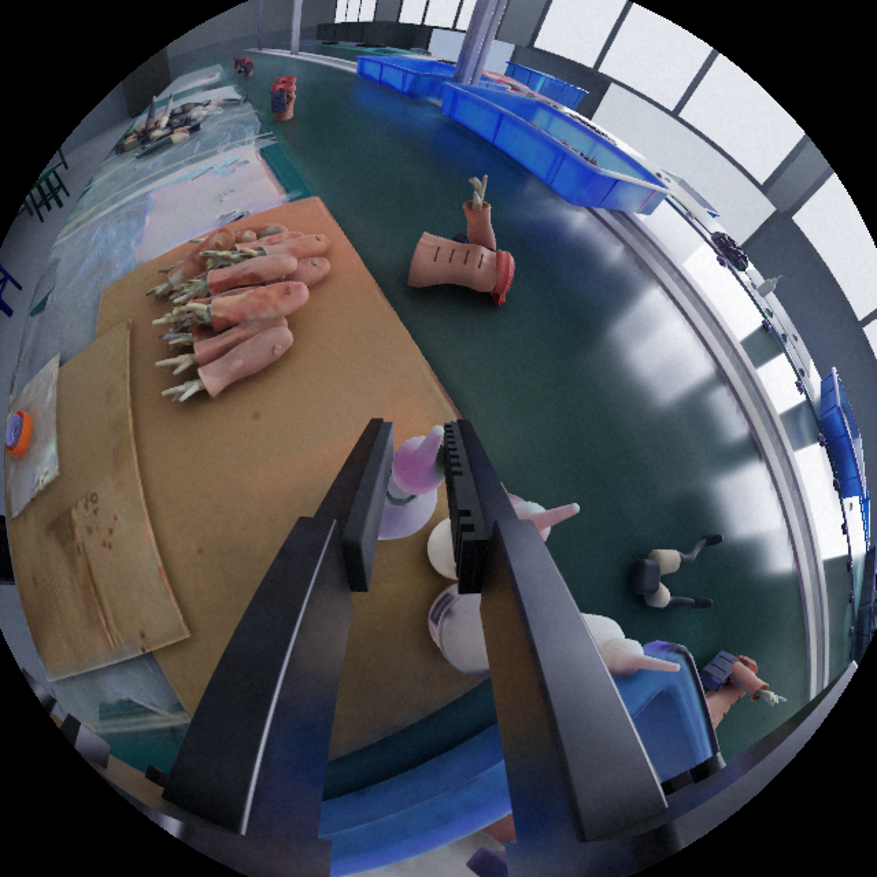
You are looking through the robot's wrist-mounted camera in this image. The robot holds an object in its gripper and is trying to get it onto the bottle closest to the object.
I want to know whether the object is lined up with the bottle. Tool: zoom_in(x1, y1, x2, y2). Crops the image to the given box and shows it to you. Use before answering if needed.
zoom_in(360, 400, 500, 540)
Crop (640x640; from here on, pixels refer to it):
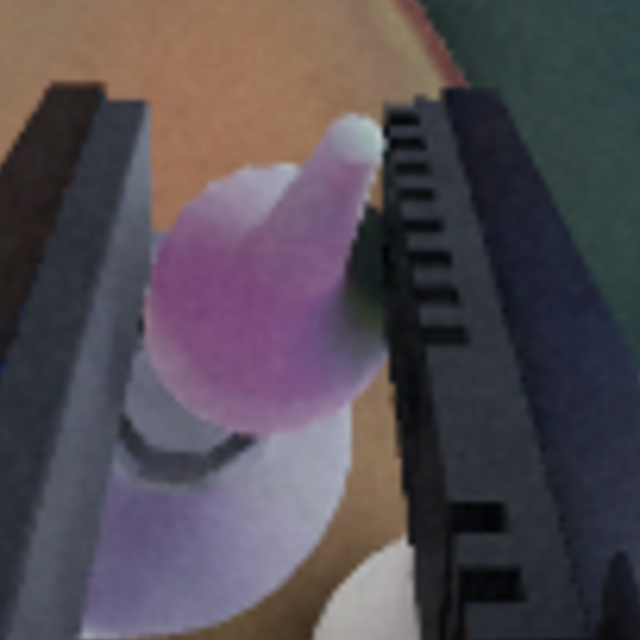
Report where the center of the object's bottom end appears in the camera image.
(260, 321)
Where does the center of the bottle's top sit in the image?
(184, 385)
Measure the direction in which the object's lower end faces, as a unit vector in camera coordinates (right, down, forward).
[-0.18, 0.34, 0.92]
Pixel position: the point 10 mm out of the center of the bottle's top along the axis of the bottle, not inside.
(198, 354)
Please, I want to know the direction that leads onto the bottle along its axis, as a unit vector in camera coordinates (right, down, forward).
[-0.20, 0.33, 0.92]
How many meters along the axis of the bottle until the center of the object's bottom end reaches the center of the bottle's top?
Unclear when looking along the axis: about 0.0000 to 0.0050 m. A look from the side would settle it.
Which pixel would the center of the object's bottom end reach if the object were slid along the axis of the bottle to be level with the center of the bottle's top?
(258, 326)
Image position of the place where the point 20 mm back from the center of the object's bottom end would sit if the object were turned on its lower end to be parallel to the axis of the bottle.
(309, 237)
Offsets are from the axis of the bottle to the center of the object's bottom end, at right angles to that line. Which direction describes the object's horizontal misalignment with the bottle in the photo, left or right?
Right
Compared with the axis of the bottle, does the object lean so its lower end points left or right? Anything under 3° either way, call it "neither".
neither
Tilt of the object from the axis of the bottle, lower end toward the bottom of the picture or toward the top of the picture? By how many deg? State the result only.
1° down
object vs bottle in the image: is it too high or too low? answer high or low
high
